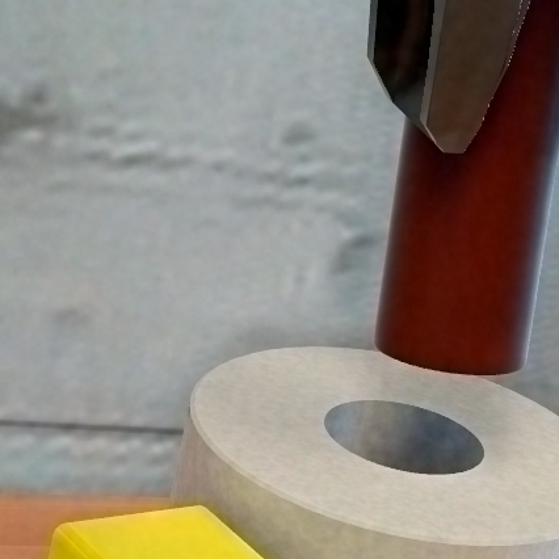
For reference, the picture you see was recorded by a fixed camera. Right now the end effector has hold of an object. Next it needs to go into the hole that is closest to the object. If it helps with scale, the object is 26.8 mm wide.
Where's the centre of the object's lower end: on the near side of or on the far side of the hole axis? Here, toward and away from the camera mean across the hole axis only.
near side

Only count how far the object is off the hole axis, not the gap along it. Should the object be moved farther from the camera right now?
Yes

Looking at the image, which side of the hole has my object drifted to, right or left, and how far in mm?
Right, 4 mm

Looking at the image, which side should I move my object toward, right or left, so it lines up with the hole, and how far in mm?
Left, 4 mm

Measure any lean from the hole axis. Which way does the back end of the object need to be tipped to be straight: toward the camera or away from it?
The back end needs to be tipped toward the camera.

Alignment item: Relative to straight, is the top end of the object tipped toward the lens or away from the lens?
The top end is tipped 7° away from the lens.
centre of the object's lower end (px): [449, 354]
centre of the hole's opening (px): [404, 436]
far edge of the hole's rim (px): [412, 405]
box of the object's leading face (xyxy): [372, 332, 525, 377]
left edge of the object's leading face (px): [372, 342]
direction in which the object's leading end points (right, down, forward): [-0.14, 0.97, 0.21]
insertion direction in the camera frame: [-0.22, 0.92, 0.33]
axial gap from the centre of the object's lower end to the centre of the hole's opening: 20 mm
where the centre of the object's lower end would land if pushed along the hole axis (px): [424, 454]
